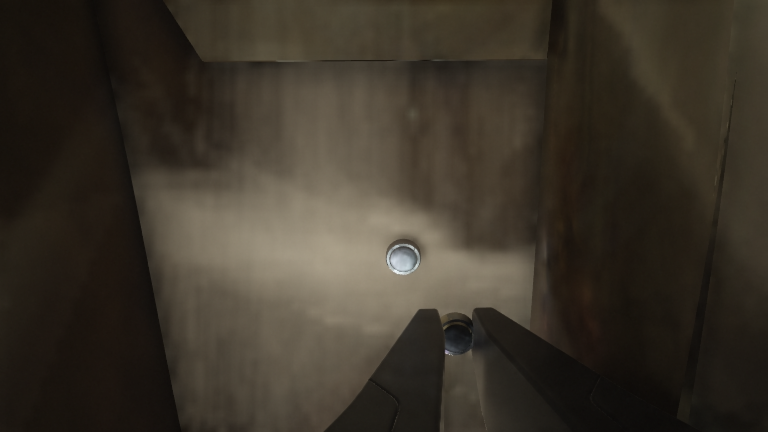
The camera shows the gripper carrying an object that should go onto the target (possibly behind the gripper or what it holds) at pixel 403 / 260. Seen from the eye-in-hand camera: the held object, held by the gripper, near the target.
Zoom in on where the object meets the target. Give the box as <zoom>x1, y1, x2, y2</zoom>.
<zoom>380, 200, 590, 410</zoom>
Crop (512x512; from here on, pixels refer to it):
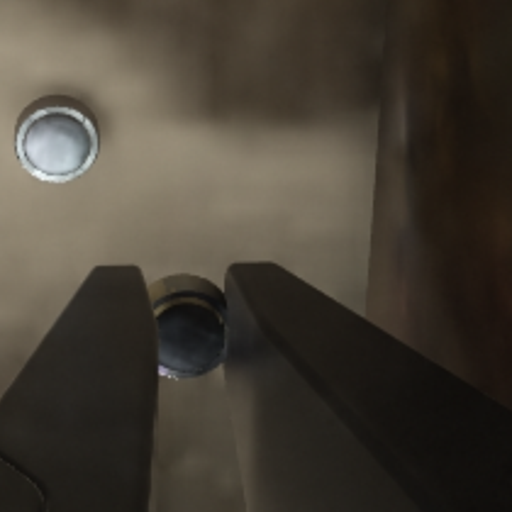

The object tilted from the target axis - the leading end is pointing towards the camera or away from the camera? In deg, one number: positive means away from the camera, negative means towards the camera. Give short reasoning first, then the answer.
If it were straight, the object would be seen about 32° from end-on
It's seen about 29° from end-on
Its tail end leans 32 - 29 = 3° towards the camera, so its leading end points away from the camera
Answer: 3

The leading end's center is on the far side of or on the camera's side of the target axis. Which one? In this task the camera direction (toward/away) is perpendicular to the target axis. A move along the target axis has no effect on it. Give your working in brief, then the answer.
Leading end at [180, 318], target at [57, 147]
Gap along the axis ≈ 20.5 mm
Pushed straight on, it lands at [161, 210]
Its miss has a component of 73.1 px away from the camera
Scale that way ≈ 8.96 px/mm
Offset = 73.1 / 8.96 = 8.2 mm
Answer: far side
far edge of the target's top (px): [61, 185]
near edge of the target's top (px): [52, 107]
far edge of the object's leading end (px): [184, 363]
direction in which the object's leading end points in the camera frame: [0.01, -0.26, 0.97]
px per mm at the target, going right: 9.9
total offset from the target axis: 12.8 mm
